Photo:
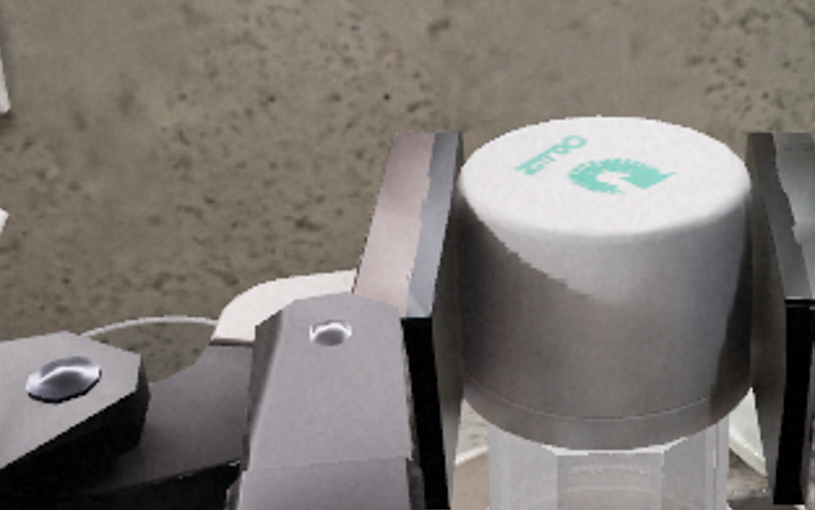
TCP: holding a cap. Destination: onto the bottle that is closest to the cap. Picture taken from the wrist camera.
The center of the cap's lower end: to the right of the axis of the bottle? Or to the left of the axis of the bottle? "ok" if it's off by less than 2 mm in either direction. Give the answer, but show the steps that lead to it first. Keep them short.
Leading end at (605, 362), bottle at (608, 383)
Gap along the axis ≈ 1.1 mm
Pushed straight on, it lands at (605, 371)
Its miss has a component of 3.1 px to the left
Scale that way ≈ 9.27 px/mm
Offset = 3.1 / 9.27 = 0.3 mm
So: ok
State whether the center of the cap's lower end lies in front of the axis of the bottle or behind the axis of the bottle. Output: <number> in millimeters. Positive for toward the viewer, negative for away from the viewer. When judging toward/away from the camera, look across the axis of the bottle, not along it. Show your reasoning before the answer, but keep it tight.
Leading end at (605, 362), bottle at (608, 383)
Gap along the axis ≈ 1.1 mm
Pushed straight on, it lands at (605, 371)
Its miss has a component of 12.6 px away from the viewer
Scale that way ≈ 5.05 px/mm
Offset = 12.6 / 5.05 = 2.5 mm
So: -2.5
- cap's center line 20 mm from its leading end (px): (604, 197)
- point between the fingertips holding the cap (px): (604, 210)
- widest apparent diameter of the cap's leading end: 301 px
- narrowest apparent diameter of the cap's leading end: 165 px
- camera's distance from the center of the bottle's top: 15.0 cm
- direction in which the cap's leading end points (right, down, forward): [-0.01, 0.91, 0.42]
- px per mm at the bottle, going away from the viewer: 5.1
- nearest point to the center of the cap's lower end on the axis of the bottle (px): (608, 375)
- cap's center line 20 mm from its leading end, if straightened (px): (604, 196)
